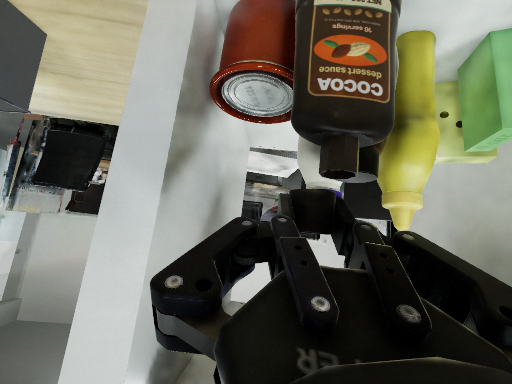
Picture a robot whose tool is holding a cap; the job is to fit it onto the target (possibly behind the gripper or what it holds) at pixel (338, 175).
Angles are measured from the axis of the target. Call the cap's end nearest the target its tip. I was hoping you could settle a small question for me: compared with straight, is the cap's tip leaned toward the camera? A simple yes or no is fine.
Yes
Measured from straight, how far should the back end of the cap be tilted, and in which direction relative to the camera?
4.2°, toward the camera
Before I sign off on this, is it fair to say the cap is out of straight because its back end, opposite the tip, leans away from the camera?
Yes
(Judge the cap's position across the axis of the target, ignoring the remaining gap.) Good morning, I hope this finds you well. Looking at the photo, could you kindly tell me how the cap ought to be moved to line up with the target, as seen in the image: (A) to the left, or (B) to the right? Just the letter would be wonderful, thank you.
B
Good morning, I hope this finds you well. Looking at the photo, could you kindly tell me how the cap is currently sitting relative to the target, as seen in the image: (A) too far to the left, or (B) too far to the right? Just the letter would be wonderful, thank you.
A
